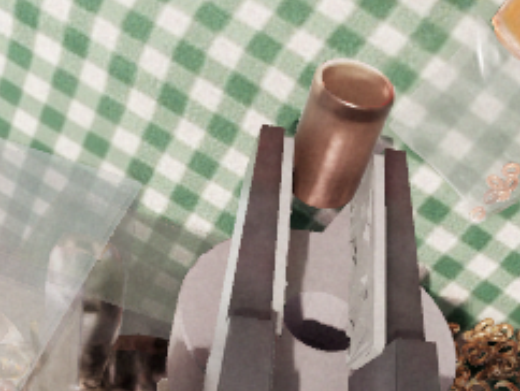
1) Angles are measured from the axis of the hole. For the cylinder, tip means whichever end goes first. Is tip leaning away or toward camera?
away
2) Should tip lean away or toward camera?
toward
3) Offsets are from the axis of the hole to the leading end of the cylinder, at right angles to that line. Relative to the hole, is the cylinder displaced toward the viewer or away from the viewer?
Away from the viewer
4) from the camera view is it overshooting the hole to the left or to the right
to the left
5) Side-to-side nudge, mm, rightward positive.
10.6 mm
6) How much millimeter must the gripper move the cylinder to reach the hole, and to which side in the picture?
10.6 mm to the right
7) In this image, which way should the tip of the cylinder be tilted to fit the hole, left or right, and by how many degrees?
Right, 2 degrees
